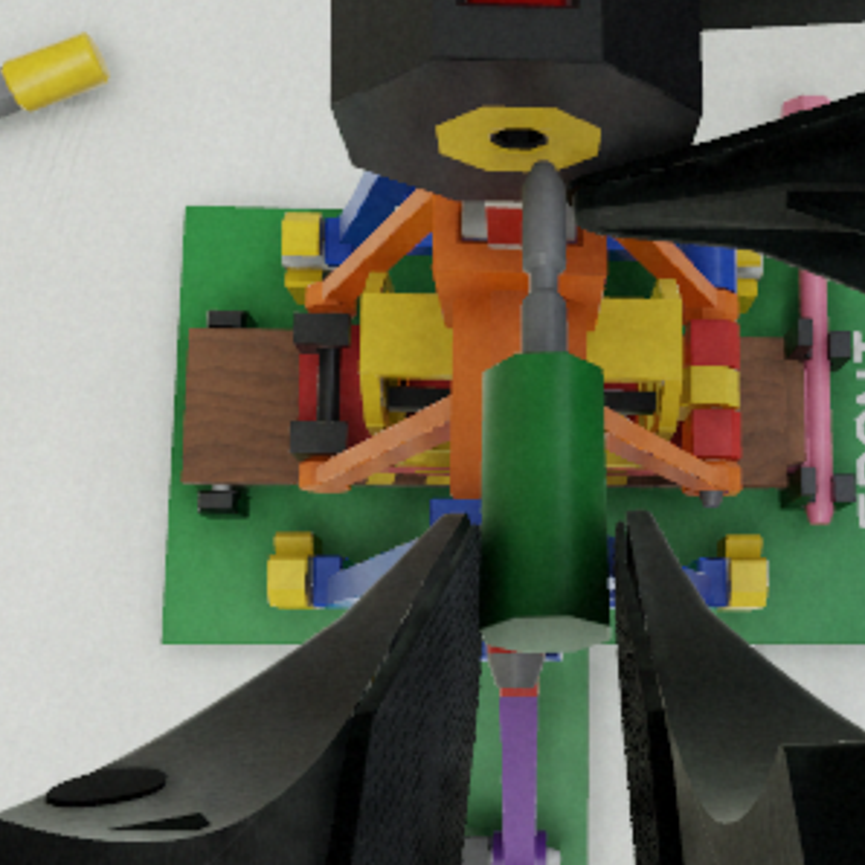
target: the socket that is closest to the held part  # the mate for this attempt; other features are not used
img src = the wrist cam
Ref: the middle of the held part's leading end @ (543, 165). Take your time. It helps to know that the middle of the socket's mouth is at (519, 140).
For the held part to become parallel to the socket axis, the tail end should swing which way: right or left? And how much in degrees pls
1° right

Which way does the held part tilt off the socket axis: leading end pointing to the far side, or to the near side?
far side

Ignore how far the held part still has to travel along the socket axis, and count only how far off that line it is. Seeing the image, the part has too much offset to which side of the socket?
The right

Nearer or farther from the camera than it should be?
farther

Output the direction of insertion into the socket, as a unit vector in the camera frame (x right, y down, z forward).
[-0.02, -0.99, 0.13]

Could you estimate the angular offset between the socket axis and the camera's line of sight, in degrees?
67

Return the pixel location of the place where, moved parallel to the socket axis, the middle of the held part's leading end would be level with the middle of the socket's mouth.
(543, 145)

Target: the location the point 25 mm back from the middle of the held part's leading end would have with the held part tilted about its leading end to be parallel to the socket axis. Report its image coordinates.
(546, 342)

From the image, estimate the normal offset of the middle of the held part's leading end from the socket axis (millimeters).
3.6
